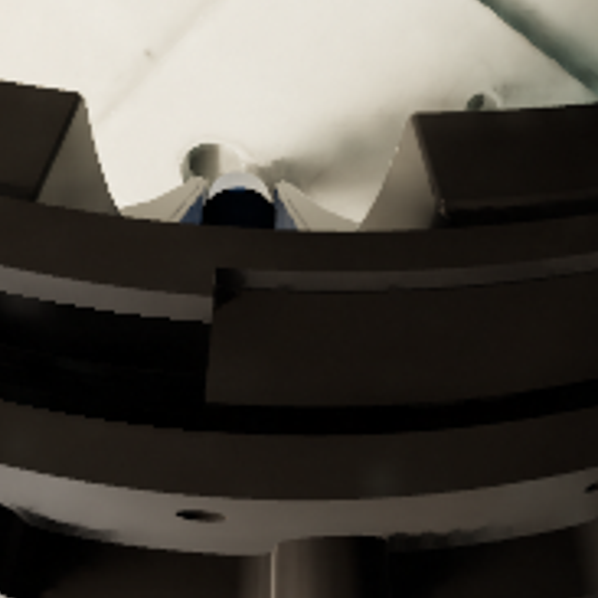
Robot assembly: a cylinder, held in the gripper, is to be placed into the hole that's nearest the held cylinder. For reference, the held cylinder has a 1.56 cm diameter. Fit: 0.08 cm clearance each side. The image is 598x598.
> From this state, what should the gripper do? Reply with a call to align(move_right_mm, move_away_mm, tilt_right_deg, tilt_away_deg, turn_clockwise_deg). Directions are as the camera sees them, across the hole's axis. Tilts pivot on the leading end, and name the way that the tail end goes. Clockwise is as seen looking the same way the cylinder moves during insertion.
align(-8.5, -3.4, 0, 13, 0)
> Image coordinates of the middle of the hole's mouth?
(212, 172)
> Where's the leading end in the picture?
(238, 199)
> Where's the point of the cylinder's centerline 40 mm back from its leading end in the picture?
(238, 219)
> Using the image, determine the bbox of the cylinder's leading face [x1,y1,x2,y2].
[208, 171, 269, 227]
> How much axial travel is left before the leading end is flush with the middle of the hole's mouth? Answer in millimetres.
Hard to tell from this far: roughly 0 to 15 mm. A closer look would settle it.
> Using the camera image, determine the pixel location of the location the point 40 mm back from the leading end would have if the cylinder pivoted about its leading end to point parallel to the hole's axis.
(225, 256)
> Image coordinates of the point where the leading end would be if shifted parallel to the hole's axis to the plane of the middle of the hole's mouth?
(240, 191)
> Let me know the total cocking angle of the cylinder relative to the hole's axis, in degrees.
13°
